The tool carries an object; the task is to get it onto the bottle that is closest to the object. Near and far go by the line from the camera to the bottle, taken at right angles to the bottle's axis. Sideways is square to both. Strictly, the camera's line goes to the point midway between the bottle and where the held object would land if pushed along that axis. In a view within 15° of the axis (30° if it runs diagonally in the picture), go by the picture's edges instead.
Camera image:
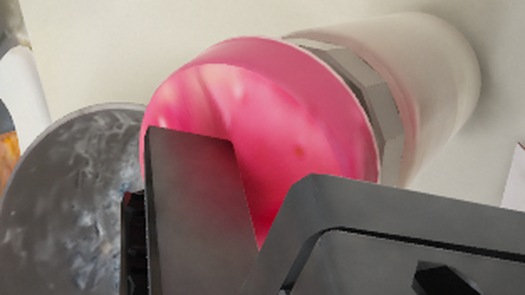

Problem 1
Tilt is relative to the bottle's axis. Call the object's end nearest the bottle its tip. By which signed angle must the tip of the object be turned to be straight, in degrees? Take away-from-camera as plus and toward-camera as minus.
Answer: +9°
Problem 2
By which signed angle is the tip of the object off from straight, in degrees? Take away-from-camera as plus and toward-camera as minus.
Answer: -9°
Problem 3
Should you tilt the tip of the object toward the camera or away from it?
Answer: away
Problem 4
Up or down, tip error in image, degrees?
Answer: Up 10°
